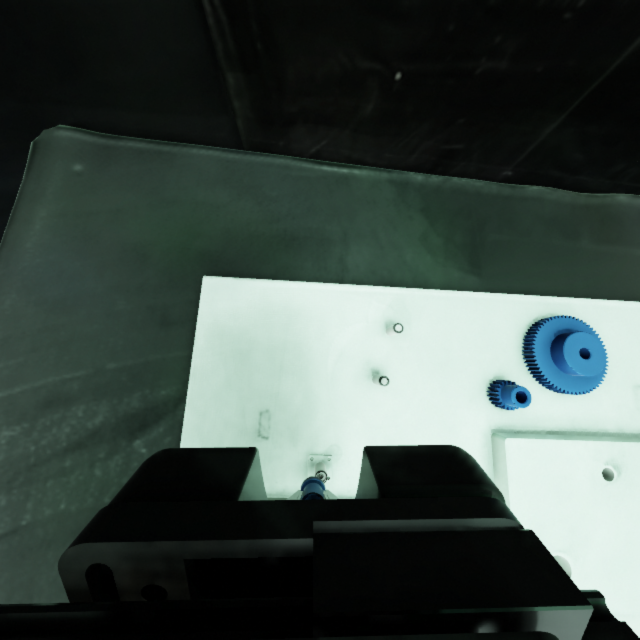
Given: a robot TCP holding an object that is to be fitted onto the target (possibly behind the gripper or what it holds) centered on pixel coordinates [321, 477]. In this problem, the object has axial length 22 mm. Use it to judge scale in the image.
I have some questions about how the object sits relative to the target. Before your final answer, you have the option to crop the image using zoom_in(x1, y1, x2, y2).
zoom_in(270, 430, 370, 530)
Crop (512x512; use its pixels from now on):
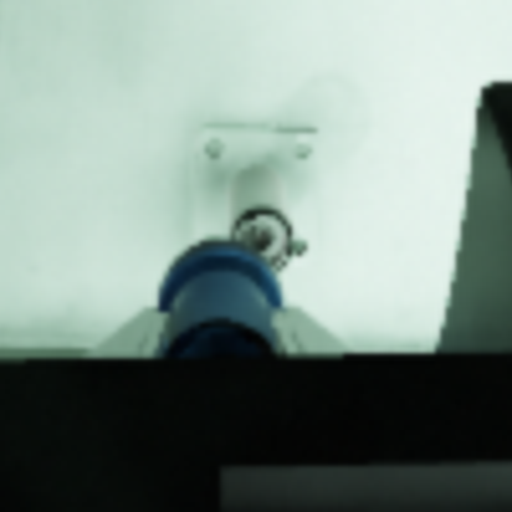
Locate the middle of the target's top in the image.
[262, 243]
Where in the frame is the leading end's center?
[220, 301]
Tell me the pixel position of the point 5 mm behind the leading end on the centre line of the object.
[220, 328]
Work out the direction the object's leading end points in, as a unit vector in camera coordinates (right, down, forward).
[-0.02, 0.08, 1.00]
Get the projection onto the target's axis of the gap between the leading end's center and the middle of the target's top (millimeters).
21.4 mm
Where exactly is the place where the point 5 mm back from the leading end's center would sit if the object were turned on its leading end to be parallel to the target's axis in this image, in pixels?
[221, 324]
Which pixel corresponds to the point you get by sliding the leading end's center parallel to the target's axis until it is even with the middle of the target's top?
[216, 220]
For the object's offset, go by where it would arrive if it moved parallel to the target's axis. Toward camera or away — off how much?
3.5 mm toward the camera.
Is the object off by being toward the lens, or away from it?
Toward the lens, 3.5 mm.
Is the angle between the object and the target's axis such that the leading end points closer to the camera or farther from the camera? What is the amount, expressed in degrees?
Closer, 5.3°
